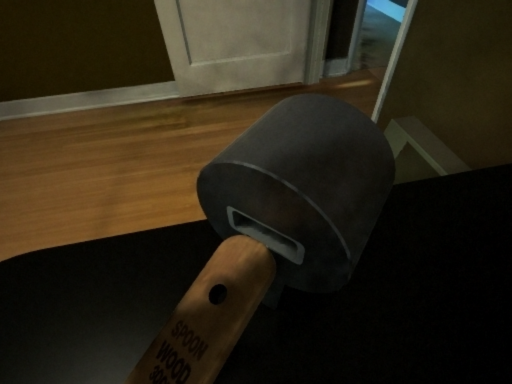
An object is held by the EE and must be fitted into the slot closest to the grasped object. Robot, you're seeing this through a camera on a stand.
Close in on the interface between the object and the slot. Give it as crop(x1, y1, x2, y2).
crop(130, 154, 360, 384)
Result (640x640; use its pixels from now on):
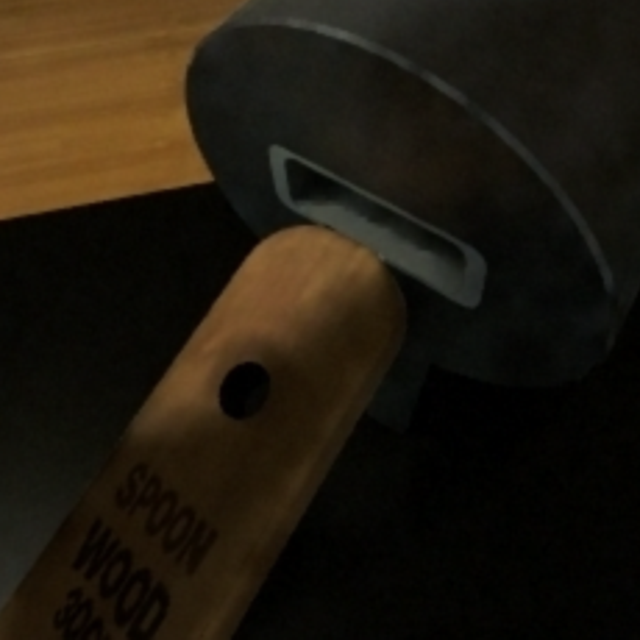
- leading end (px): (355, 245)
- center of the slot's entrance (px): (370, 225)
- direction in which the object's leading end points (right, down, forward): [0.54, -0.75, 0.38]
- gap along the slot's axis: 3.5 mm
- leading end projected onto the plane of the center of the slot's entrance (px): (370, 225)
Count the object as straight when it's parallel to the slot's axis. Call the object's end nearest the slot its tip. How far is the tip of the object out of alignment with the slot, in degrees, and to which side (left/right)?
4 degrees, left
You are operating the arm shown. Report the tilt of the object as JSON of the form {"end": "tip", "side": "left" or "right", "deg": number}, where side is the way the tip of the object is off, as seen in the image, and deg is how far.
{"end": "tip", "side": "left", "deg": 4}
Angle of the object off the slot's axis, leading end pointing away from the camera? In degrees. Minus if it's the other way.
-11
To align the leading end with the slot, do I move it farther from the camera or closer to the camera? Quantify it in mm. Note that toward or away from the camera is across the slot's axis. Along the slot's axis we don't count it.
0.0 mm
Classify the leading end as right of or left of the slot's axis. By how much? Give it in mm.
0.0 mm
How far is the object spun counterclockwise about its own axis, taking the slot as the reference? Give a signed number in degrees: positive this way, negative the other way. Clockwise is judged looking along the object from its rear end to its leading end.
12
